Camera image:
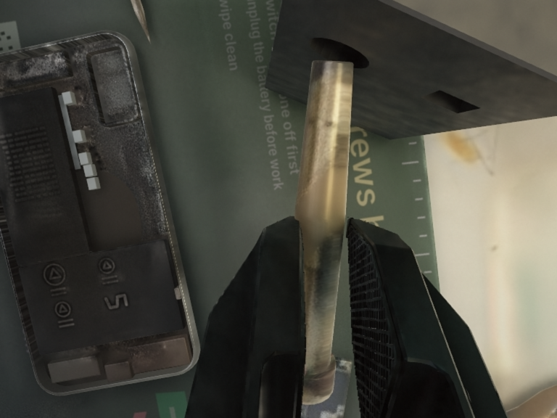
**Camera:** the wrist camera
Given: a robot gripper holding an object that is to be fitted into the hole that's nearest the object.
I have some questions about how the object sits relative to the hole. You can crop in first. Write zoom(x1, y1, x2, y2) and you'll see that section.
zoom(200, 0, 440, 240)
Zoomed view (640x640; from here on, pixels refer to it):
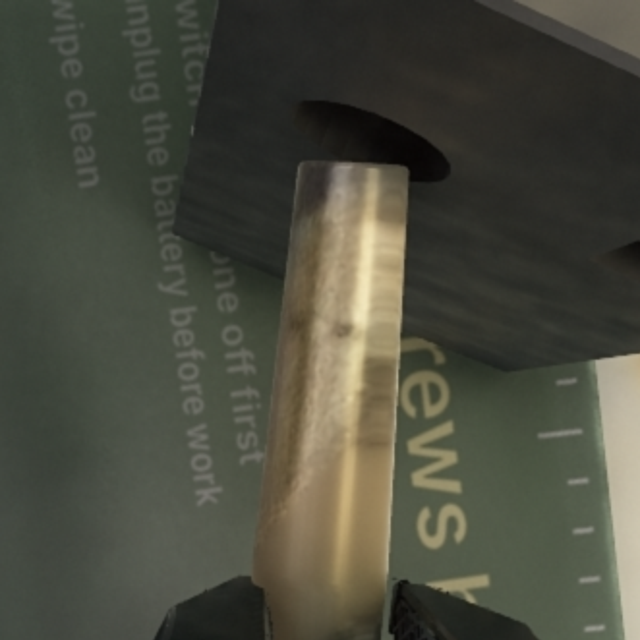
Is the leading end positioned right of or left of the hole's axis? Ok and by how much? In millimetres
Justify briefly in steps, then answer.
Leading end at (353, 163), hole at (369, 143)
Gap along the axis ≈ 2.0 mm
Pushed straight in, it lands at (363, 140)
Its miss has a component of 6.9 px left
Scale that way ≈ 12.19 px/mm
Offset = 6.9 / 12.19 = 0.6 mm
=> 0.6 mm left
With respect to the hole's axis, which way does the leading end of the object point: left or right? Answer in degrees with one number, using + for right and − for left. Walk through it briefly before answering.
Leading end at (353, 163)
30 mm back along its center line: (324, 513)
If it were straight, that would be at (218, 503)
The difference has a component of 105.3 px right
At about 11.39 px/mm, that's 105.3 / 11.39 = 9.2 mm
Its tail end leans asin(9.2 / 30) = 18° that way, so its leading end points left
=> -18
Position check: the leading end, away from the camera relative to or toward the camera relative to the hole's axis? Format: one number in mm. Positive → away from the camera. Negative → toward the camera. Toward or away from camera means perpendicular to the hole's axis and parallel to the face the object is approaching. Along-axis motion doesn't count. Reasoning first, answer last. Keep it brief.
Leading end at (353, 163), hole at (369, 143)
Gap along the axis ≈ 2.0 mm
Pushed straight in, it lands at (363, 140)
Its miss has a component of 0.4 px toward the camera
Scale that way ≈ 3.91 px/mm
Offset = 0.4 / 3.91 = 0.1 mm
=> -0.1
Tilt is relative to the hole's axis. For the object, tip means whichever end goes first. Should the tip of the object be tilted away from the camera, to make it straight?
Yes
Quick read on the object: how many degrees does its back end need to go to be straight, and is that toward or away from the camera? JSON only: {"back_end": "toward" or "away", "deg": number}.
{"back_end": "toward", "deg": 15}
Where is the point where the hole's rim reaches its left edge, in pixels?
(288, 111)
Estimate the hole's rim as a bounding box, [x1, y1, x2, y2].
[289, 100, 450, 182]
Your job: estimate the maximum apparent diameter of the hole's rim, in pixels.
172
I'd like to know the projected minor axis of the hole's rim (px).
56
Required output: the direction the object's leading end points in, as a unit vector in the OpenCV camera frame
[0.05, -0.95, -0.32]
